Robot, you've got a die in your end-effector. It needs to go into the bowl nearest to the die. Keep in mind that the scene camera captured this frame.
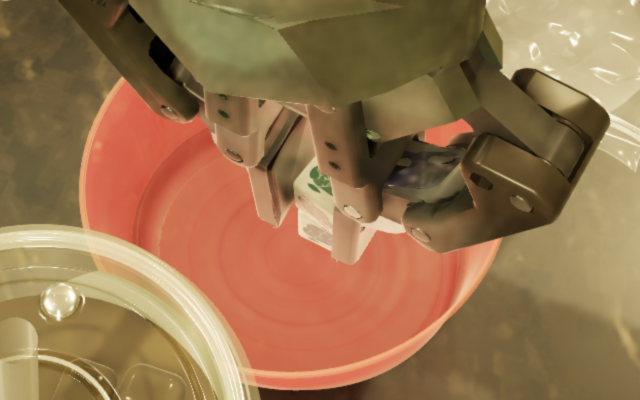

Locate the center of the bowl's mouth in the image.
(293, 176)
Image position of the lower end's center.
(335, 202)
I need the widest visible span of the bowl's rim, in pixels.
420 px
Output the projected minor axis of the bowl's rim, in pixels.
366 px
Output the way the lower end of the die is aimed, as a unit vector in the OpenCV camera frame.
[0.03, 0.41, 0.91]
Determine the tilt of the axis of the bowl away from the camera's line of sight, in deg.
30.1°
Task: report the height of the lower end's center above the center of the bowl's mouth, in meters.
0.0045 m
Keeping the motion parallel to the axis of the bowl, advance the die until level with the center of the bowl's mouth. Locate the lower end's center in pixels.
(335, 210)
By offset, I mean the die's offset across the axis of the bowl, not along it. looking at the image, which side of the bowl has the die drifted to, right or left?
right
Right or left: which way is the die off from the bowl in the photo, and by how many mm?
Right, 11.2 mm
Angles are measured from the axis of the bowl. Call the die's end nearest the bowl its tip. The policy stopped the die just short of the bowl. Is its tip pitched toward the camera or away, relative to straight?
Its tip is pitched away from the camera.
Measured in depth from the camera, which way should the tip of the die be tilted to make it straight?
Toward the camera
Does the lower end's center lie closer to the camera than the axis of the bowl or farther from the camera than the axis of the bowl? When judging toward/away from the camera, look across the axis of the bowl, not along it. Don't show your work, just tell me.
closer
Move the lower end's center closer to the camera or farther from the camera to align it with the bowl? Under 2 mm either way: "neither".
farther
